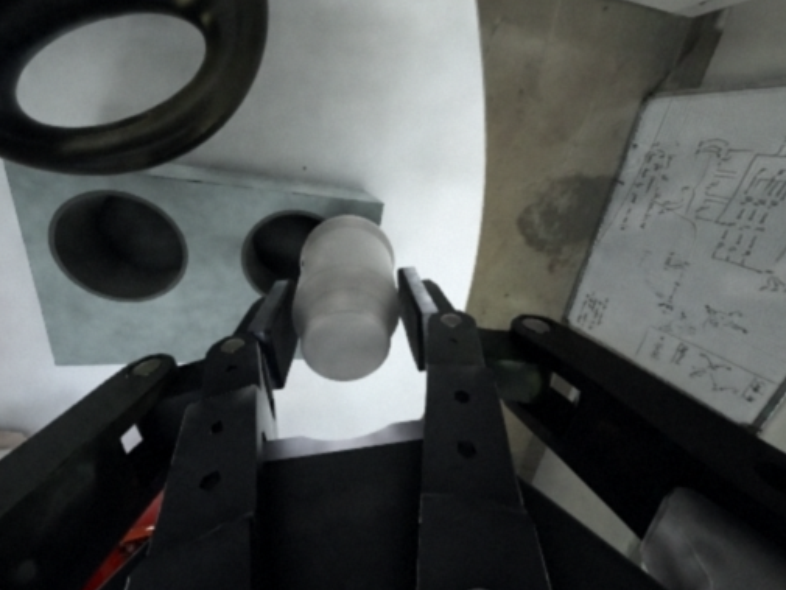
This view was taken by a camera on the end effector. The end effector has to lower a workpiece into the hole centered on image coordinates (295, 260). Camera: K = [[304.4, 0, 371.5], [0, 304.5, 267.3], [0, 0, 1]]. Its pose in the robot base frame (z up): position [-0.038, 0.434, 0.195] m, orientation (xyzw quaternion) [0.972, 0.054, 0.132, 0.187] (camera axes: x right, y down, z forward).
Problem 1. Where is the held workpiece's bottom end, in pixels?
(348, 259)

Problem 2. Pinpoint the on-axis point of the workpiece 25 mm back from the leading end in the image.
(348, 281)

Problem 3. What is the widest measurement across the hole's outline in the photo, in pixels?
96

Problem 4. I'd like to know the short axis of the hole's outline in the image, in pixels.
88

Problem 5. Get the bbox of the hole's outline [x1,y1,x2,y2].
[245, 214, 341, 302]

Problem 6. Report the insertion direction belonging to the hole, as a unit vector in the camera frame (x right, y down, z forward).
[-0.24, -0.38, 0.90]

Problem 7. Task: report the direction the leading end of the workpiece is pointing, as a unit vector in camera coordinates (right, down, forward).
[-0.08, -0.39, 0.92]

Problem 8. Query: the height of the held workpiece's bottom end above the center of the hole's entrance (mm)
5.3

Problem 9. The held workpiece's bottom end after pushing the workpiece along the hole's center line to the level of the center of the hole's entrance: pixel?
(346, 256)

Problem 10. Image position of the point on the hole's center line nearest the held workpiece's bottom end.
(295, 264)

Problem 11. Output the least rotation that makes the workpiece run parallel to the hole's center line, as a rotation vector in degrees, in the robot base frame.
[-2, 9, 0]

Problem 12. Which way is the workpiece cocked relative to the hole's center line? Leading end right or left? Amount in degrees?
9° right

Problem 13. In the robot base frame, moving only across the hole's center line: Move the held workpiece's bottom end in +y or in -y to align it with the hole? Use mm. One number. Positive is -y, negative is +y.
4.2

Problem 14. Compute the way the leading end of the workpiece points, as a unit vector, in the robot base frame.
[0.16, 0.03, -0.99]
